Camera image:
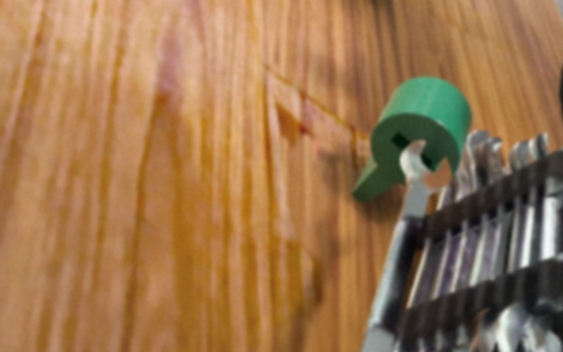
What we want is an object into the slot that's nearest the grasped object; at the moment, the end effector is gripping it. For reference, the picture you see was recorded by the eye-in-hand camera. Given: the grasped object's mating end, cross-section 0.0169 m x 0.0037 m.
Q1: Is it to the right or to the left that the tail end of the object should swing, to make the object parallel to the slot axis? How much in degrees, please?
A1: Left, 2.7 degrees
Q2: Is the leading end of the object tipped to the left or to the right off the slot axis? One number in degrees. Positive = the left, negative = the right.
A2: +2.7
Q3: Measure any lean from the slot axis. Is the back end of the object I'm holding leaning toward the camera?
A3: No.
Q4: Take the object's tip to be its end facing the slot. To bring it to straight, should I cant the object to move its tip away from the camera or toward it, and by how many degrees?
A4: Tip away from the camera, 1.6°
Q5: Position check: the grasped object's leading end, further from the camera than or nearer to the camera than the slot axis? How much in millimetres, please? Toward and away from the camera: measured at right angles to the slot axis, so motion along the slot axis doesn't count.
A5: Nearer, 9.9 mm
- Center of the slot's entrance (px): (414, 153)
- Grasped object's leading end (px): (431, 151)
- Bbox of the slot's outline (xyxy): [389, 132, 438, 173]
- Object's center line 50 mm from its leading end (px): (395, 273)
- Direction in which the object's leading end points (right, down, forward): [0.23, -0.72, 0.65]
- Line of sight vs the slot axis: 39.1 degrees
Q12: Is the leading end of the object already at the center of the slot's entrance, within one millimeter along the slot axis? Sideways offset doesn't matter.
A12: No
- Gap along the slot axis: 8.1 mm
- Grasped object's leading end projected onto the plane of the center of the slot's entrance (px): (436, 136)
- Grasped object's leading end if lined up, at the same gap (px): (408, 167)
